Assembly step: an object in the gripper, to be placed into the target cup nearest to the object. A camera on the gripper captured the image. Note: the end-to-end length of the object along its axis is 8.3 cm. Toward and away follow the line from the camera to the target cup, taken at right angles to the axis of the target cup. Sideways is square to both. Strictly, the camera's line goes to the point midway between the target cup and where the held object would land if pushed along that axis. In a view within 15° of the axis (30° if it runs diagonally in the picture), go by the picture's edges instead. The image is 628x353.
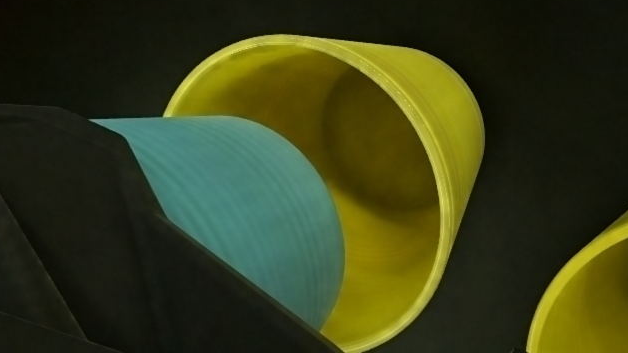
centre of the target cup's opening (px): [286, 198]
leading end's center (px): [234, 234]
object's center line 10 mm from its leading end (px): [211, 248]
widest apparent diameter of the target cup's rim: 315 px
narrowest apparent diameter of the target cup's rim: 263 px
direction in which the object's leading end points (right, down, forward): [0.52, -0.11, 0.85]
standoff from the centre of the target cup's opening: 15 mm
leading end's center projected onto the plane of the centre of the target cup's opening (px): [264, 215]
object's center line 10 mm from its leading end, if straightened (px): [211, 248]
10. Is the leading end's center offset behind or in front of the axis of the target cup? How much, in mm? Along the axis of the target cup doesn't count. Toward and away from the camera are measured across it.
behind, 8 mm
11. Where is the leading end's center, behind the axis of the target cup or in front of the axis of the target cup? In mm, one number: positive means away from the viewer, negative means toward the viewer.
8
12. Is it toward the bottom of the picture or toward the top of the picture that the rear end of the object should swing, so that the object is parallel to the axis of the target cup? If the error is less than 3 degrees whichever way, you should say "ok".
ok
